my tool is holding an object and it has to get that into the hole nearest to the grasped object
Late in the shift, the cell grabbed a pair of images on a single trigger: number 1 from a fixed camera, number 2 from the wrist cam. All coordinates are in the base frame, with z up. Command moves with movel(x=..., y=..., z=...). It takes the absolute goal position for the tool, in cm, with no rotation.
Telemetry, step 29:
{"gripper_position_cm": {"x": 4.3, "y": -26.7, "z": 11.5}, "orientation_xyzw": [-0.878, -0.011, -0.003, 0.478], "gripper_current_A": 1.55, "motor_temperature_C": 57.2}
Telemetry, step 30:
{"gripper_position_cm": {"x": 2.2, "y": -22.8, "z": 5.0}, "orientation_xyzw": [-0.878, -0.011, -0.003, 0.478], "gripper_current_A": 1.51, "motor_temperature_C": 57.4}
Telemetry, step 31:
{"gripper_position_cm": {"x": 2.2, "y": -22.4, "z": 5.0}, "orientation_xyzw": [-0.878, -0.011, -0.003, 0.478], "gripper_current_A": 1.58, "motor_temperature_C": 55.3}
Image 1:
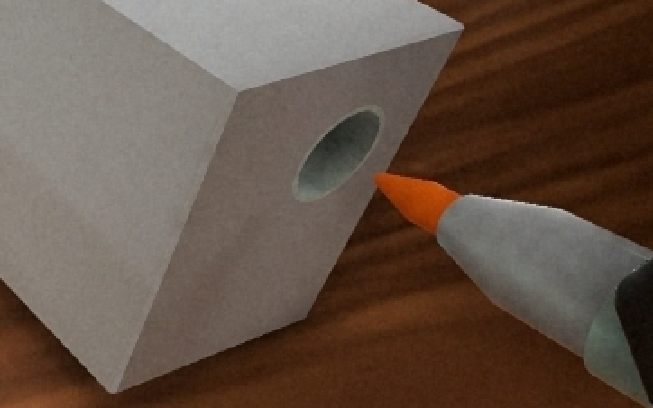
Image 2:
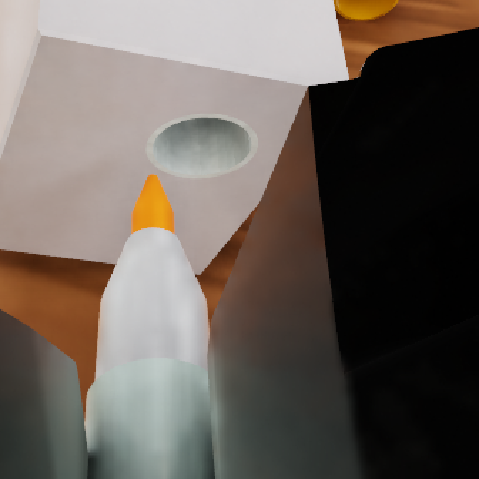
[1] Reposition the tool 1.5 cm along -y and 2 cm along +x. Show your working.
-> Now at {"x": 2.2, "y": -22.4, "z": 5.0}
Move by {"x": 2.0, "y": -1.5, "z": 0.0}
x: 2.2 + 2.0 = 4.2
y: -22.4 - 1.5 = -23.9
z: 5.0 + 0.0 = 5.0
Answer: movel(x=4.2, y=-23.9, z=5.0)

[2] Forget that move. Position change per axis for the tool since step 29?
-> {"x": -2.1, "y": 4.3, "z": -6.5}

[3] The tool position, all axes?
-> {"x": 2.2, "y": -22.4, "z": 5.0}
